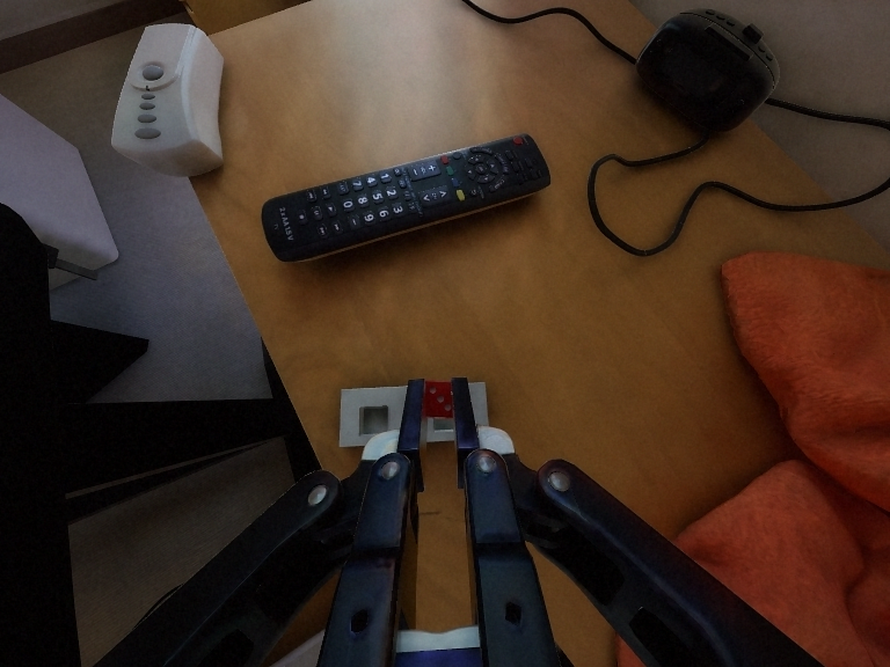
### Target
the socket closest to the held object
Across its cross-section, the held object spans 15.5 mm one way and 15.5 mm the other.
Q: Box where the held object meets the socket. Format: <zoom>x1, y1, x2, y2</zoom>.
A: <zoom>390, 340, 510, 460</zoom>
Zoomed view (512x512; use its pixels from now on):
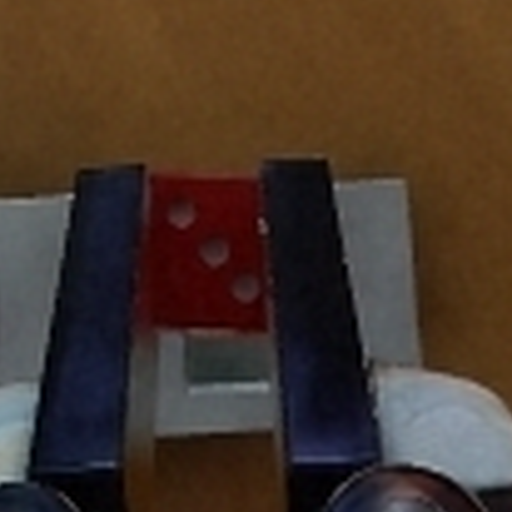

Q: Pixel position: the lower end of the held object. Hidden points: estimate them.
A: (218, 265)

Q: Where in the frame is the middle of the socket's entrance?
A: (241, 328)

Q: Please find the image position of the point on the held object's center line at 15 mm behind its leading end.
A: (213, 248)

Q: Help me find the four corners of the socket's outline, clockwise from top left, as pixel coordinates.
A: (179, 269), (298, 263), (305, 389), (184, 396)

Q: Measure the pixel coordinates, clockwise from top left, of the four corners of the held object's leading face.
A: (156, 193), (289, 199), (284, 340), (145, 333)

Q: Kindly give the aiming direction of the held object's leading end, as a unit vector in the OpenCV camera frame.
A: [0.02, 0.36, 0.93]

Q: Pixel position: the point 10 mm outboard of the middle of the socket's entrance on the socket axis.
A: (244, 336)

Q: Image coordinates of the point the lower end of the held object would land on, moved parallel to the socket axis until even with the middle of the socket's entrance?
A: (215, 254)

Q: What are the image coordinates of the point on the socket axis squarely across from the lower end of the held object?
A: (253, 360)

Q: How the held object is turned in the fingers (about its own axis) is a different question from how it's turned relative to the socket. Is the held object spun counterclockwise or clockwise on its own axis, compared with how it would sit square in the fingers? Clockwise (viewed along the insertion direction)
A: Clockwise

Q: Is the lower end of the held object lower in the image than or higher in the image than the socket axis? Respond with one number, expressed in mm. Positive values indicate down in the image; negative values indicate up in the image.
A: -10

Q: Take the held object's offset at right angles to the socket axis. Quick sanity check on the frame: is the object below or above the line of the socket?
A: Above

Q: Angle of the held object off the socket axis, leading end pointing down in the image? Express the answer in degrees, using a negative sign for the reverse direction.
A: 9

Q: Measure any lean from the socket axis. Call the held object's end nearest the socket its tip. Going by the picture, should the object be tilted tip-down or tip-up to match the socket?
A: tip-up

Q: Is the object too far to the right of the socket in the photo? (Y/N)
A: N

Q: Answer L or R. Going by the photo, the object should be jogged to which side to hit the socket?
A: R
